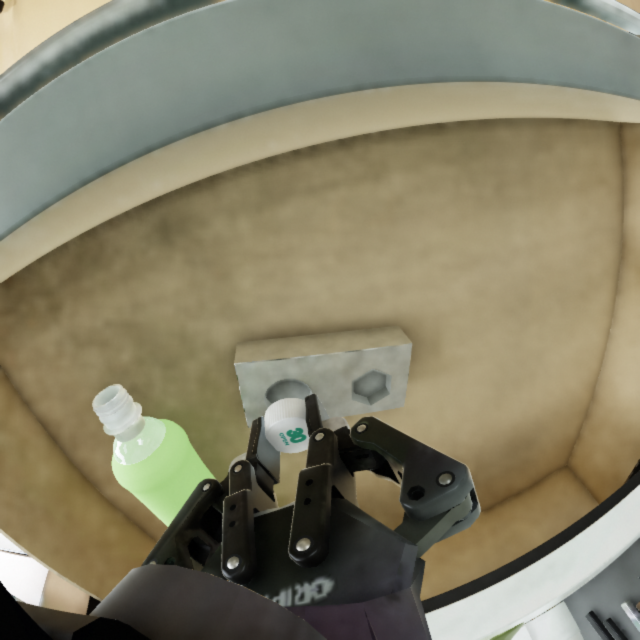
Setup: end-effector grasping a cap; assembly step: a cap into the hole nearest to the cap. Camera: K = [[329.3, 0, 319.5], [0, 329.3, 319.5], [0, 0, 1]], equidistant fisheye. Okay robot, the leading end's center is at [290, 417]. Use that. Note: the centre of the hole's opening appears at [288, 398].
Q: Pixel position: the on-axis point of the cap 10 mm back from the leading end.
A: [291, 429]

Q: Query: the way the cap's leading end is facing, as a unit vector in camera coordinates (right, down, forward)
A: [-0.15, -0.45, 0.88]

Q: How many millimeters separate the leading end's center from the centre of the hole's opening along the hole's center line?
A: 22.3 mm

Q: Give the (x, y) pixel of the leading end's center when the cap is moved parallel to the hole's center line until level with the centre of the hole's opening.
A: [287, 393]

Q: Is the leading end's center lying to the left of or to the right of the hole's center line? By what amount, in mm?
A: Left, 0.3 mm

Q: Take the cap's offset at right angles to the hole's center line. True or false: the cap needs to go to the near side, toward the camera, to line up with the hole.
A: False

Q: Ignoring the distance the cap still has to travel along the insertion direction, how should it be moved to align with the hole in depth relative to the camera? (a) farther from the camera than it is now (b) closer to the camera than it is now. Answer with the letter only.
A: a
